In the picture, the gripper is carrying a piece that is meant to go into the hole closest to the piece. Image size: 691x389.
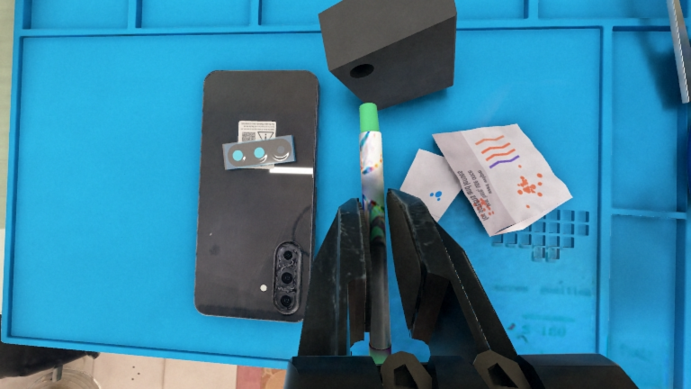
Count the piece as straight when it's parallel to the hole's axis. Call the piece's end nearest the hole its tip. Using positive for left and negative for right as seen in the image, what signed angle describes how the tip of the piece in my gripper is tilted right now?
-8°

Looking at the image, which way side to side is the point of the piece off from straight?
Right

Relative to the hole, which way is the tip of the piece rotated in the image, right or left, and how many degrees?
Right, 8 degrees

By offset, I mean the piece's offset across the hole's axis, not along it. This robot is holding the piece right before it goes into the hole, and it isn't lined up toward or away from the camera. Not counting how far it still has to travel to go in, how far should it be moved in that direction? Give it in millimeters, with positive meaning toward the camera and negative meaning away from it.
-1.8 mm
